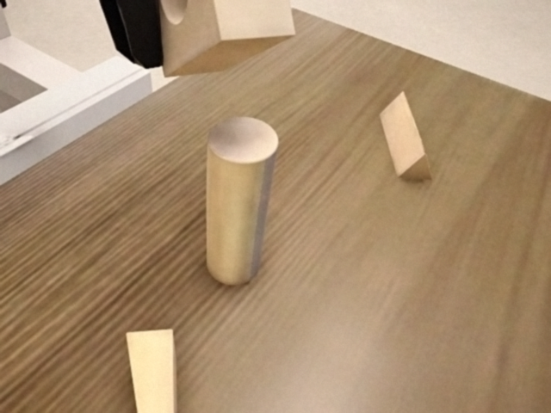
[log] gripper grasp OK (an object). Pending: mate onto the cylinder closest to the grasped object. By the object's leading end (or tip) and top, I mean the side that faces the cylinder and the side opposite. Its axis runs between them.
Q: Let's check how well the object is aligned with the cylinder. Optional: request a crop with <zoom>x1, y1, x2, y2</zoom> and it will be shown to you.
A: <zoom>90, 10, 320, 240</zoom>
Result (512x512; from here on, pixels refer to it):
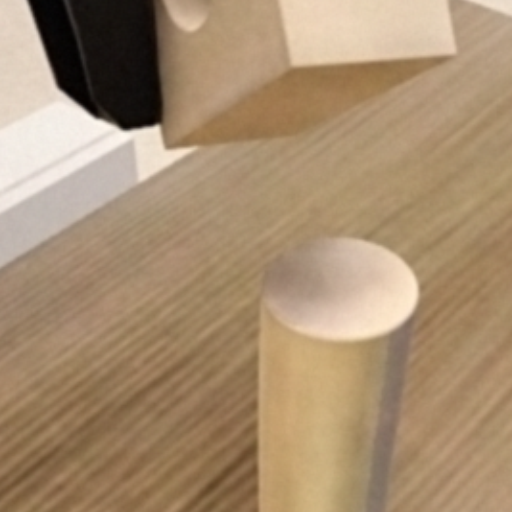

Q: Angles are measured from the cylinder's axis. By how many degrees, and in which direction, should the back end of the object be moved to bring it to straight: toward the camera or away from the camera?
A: 38.3°, toward the camera

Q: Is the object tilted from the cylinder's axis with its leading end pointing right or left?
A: Right

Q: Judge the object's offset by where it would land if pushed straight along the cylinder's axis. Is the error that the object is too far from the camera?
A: Yes

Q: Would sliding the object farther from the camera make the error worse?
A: Yes

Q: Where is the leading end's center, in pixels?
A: (294, 108)

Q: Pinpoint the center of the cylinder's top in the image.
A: (341, 283)

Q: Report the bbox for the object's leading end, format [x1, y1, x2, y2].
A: [163, 55, 459, 150]

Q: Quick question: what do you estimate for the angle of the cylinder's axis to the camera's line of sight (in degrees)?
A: 51.4 degrees

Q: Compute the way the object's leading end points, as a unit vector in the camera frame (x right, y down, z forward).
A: [0.18, 0.97, 0.17]

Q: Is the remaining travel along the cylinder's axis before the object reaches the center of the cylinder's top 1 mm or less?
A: No

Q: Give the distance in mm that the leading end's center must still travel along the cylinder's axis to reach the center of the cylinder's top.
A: 26.2 mm

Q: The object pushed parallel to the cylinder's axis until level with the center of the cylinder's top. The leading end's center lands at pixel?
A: (292, 231)
